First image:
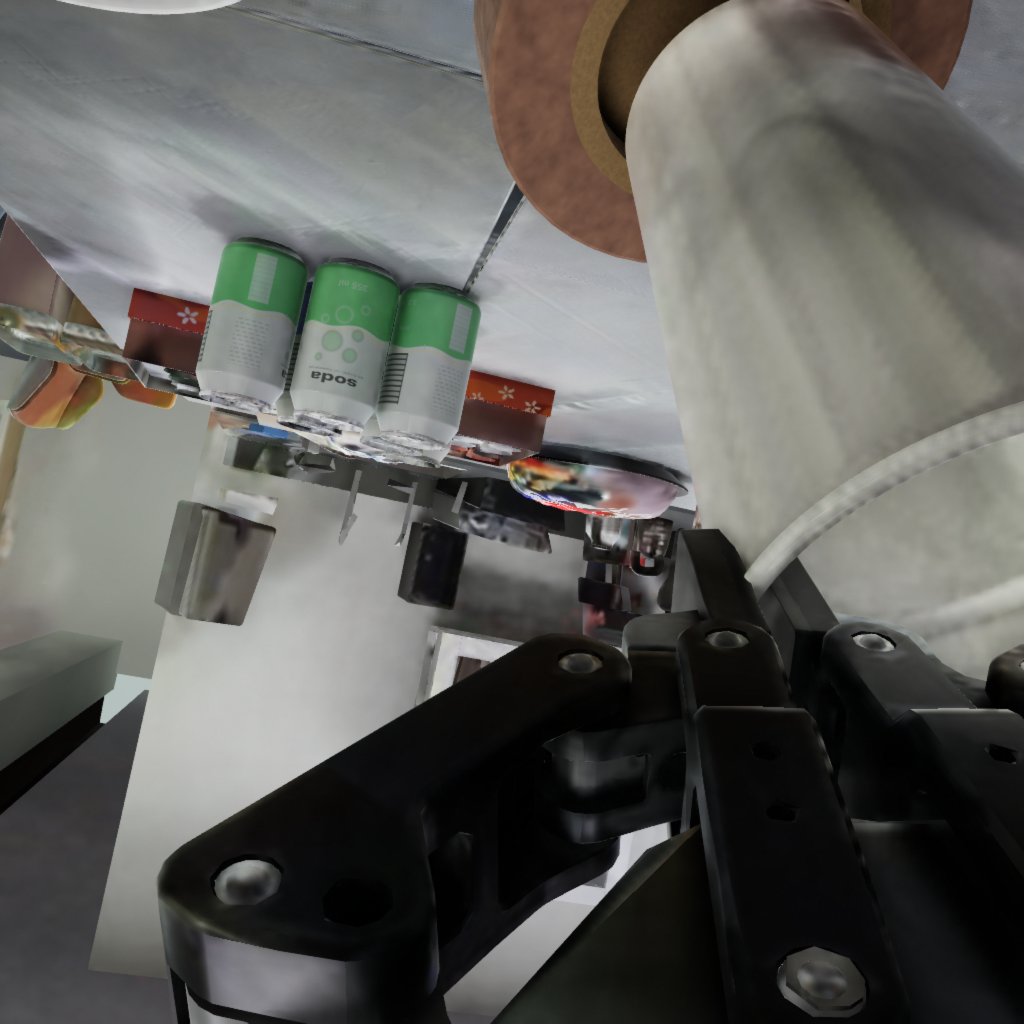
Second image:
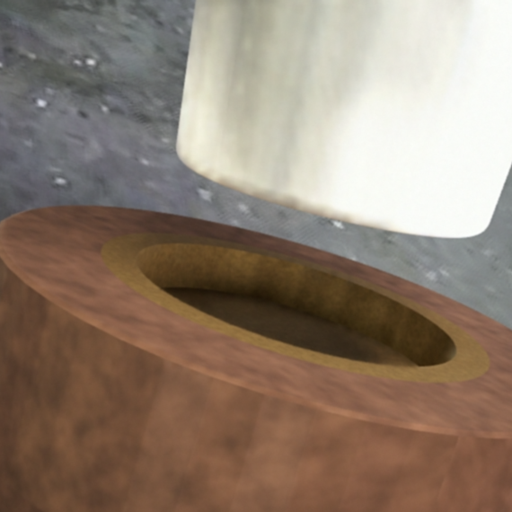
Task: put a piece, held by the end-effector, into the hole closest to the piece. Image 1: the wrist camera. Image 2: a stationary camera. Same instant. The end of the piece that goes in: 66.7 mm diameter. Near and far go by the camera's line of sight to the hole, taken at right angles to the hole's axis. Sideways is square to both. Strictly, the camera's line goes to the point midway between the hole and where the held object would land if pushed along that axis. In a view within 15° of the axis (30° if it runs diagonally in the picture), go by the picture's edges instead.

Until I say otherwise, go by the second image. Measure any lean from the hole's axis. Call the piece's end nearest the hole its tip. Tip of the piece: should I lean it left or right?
Left.
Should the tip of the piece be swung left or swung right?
It should be swung left.
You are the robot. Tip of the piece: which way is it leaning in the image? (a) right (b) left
a
